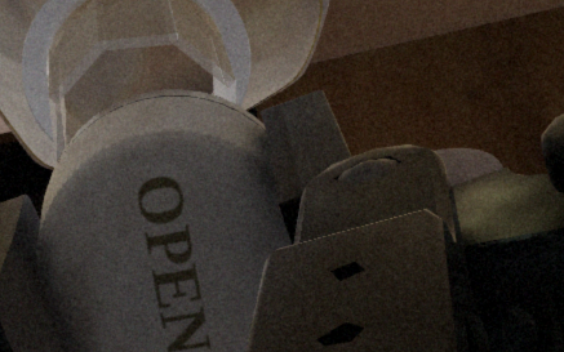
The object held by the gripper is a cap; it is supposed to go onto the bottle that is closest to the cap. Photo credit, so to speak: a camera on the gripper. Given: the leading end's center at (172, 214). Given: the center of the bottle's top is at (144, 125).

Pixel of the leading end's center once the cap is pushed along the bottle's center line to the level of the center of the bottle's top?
(163, 160)
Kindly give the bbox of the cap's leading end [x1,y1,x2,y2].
[45, 88, 300, 333]
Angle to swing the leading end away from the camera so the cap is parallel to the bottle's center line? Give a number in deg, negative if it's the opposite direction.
-12
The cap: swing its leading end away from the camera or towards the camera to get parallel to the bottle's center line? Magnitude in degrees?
Towards, 12°
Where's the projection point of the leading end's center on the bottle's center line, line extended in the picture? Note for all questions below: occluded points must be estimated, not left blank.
(152, 177)
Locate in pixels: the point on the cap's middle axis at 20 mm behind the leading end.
(172, 266)
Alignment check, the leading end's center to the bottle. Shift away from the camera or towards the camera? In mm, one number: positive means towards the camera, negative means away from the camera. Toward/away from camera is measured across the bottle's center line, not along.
+5.4
